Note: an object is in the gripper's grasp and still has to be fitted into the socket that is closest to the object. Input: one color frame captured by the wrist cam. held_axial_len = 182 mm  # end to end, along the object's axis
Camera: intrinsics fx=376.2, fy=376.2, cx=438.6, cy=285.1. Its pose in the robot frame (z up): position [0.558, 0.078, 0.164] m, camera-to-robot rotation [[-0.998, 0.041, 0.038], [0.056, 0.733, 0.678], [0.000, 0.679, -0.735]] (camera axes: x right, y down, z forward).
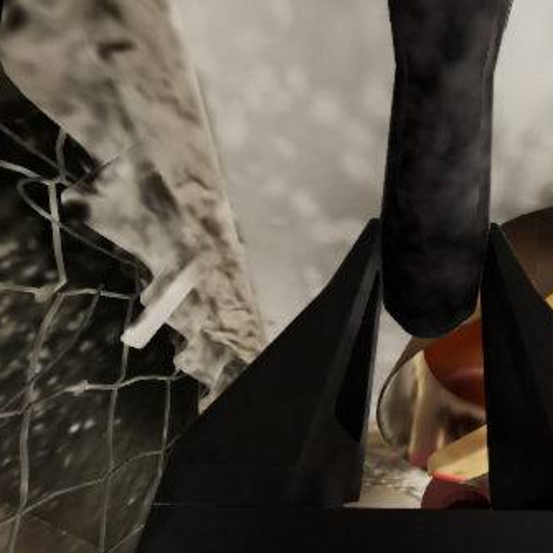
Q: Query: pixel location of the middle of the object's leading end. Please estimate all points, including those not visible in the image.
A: (428, 328)
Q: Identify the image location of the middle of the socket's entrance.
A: (465, 508)
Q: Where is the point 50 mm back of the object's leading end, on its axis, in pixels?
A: (437, 201)
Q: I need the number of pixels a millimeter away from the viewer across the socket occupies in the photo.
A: 1.6
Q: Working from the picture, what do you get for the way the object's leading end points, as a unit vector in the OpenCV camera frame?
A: [-0.07, 0.77, 0.63]
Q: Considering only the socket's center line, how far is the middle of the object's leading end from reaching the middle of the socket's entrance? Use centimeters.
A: Unclear from this far: roughly 16.2 to 19.3 cm. A closer look would help.
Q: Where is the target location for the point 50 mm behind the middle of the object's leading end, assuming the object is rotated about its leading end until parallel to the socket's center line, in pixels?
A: (414, 206)
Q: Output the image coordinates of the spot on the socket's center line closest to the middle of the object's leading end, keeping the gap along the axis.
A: (460, 331)
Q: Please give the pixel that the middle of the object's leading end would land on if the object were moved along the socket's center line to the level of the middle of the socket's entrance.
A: (448, 505)
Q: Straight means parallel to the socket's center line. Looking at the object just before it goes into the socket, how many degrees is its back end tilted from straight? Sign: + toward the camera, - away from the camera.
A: -3°
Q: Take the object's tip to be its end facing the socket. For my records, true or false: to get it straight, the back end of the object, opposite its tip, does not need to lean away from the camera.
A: True
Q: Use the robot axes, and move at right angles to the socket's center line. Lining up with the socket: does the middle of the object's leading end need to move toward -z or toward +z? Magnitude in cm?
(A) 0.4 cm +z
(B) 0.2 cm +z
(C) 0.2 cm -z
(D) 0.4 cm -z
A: B
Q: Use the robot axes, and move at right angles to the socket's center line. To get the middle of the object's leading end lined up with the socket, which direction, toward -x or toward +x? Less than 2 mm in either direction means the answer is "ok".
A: -x
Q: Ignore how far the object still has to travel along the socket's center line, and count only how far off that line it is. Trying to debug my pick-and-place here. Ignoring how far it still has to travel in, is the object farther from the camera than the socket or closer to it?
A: Farther
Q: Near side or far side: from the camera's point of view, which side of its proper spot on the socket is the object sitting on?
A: Far side
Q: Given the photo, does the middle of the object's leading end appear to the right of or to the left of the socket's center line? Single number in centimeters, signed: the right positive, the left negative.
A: -1.2
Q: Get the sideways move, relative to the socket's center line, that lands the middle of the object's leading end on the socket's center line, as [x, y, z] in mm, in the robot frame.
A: [-11.6, 0.0, 2.1]
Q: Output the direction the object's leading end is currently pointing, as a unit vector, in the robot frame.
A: [0.12, 0.99, 0.06]
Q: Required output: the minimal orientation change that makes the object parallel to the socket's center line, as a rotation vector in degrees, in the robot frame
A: [-3, 0, 7]
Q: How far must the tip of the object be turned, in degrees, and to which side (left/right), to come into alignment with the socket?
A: 7 degrees, right
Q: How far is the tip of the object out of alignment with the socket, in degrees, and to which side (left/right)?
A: 7 degrees, left
